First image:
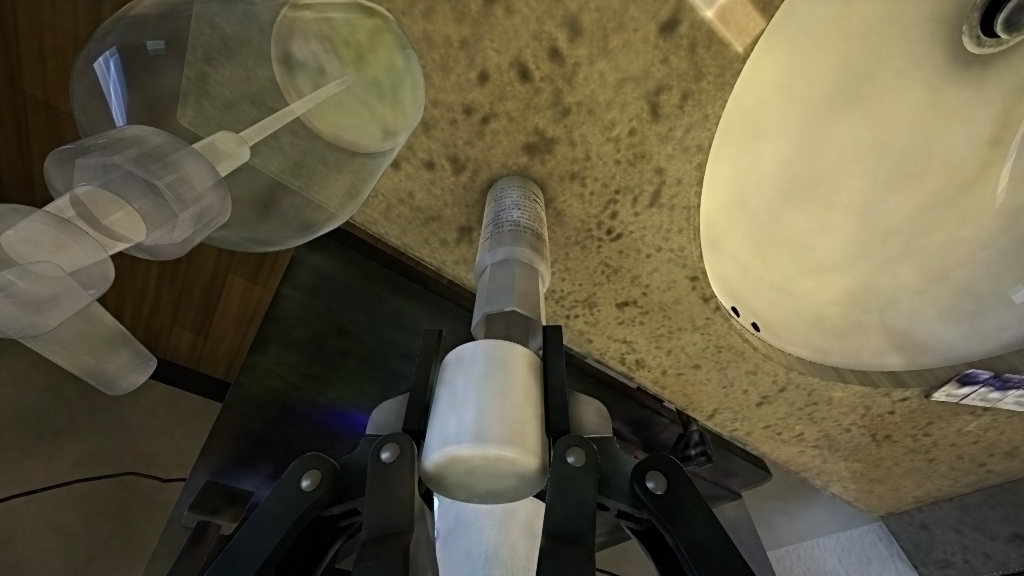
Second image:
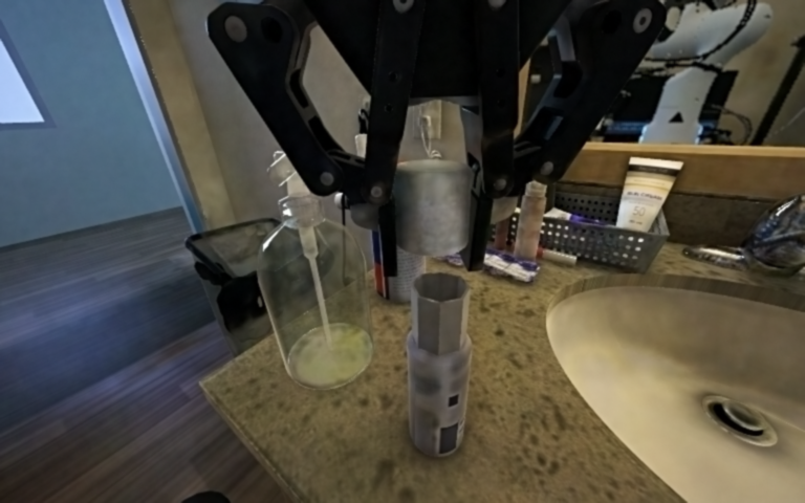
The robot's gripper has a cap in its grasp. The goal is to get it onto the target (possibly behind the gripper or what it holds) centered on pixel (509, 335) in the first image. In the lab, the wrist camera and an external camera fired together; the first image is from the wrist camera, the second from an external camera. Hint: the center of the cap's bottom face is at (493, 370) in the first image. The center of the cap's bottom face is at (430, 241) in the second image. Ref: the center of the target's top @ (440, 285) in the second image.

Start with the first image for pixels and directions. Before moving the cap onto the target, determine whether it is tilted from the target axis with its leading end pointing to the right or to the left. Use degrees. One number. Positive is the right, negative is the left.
-1
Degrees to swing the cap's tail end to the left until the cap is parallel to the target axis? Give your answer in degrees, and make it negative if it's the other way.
1
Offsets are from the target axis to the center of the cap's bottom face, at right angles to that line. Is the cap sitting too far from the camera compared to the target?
No
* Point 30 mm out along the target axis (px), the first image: (506, 400)
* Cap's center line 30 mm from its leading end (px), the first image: (488, 458)
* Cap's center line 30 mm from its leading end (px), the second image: (432, 180)
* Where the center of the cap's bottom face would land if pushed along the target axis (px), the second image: (430, 280)
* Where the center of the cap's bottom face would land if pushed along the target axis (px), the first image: (497, 325)
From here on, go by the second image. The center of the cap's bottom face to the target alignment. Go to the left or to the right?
Right
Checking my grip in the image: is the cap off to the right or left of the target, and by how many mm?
Left, 5 mm
